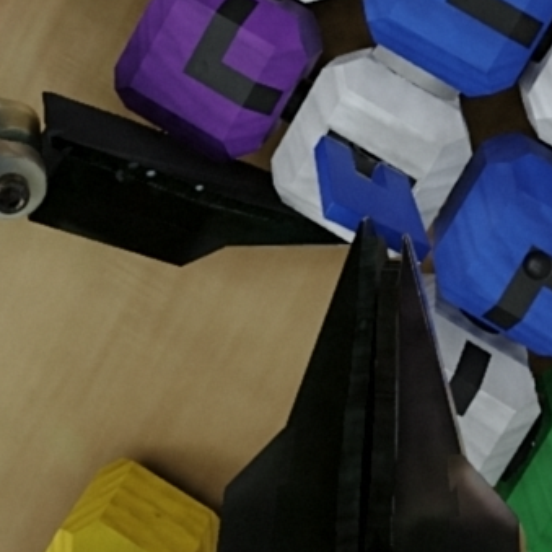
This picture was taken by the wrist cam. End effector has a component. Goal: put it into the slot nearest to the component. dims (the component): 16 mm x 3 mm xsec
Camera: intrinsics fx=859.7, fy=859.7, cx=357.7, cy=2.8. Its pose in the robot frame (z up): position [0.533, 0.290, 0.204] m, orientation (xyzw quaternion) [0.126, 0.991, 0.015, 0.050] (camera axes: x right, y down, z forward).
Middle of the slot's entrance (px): [367, 164]
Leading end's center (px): [358, 155]
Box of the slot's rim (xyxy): [317, 128, 417, 200]
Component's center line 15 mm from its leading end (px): [371, 205]
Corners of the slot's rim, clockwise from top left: [329, 128], [417, 180], [405, 200], [317, 148]
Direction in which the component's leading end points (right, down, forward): [-0.12, -0.31, 0.94]
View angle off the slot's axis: 13.9°
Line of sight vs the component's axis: 28.8°
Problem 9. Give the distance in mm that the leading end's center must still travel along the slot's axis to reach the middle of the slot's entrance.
Can't tell exactly when looking along the axis: probably 0 to 7 mm. A look from the side would settle it.
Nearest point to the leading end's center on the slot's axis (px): [364, 170]
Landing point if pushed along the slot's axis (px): [361, 149]
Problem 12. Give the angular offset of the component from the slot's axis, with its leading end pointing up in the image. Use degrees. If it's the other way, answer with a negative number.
15.5
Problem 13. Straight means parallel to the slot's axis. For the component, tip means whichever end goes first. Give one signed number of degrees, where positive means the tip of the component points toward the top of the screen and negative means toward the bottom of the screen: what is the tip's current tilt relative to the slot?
15.5
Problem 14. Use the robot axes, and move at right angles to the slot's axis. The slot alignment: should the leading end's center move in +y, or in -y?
+y
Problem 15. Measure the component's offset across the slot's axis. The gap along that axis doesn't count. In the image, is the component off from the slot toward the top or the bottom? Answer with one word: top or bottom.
top
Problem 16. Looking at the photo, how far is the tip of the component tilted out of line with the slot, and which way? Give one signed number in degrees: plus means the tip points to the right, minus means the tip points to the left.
-11.9°
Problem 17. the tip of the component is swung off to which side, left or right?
left
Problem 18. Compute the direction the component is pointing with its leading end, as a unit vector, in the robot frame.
[0.13, -0.31, -0.94]
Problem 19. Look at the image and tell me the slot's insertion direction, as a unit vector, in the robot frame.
[0.00, 0.00, -1.00]
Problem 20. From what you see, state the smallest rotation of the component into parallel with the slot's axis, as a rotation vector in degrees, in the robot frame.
[18, 8, 0]
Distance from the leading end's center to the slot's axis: 2.7 mm
